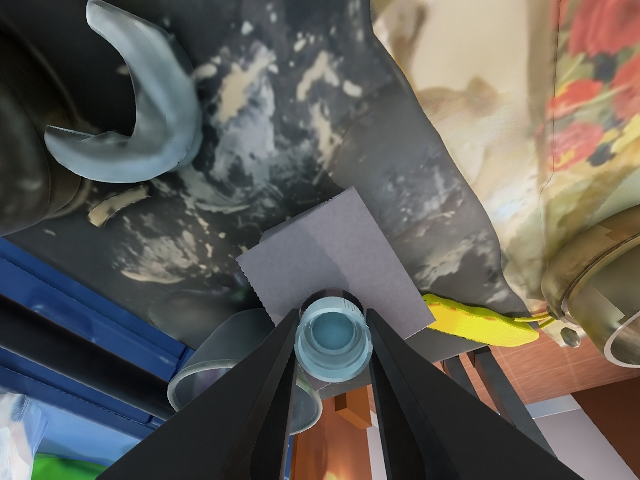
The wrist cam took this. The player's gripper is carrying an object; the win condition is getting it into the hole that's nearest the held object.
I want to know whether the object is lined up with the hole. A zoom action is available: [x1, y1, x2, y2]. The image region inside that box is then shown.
[260, 240, 390, 370]
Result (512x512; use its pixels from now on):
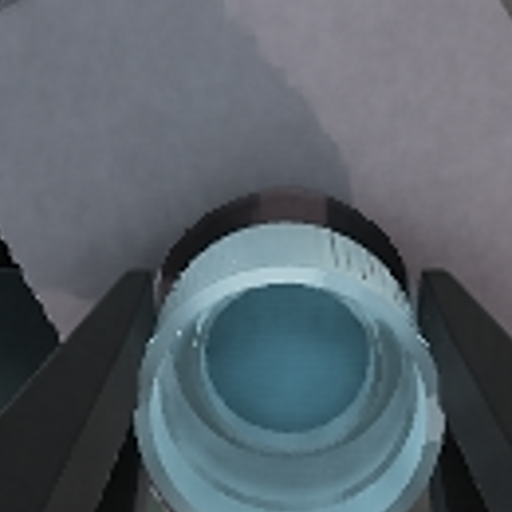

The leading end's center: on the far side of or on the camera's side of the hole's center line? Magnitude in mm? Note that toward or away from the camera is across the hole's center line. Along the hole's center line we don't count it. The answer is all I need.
far side, 0.2 mm

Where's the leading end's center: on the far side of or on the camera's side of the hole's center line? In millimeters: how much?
far side, 0.2 mm

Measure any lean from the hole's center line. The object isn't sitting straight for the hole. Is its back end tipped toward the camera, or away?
Away

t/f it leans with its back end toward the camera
false
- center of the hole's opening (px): [284, 325]
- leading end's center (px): [286, 342]
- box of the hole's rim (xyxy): [149, 190, 419, 460]
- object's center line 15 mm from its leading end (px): [287, 410]
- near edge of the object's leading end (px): [282, 219]
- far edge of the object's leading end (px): [291, 462]
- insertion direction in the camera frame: [0.04, 0.00, 1.00]
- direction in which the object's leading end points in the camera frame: [0.05, -0.10, 0.99]
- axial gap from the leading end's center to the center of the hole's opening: 5.4 mm
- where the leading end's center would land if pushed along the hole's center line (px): [286, 326]
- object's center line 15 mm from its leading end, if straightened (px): [288, 396]
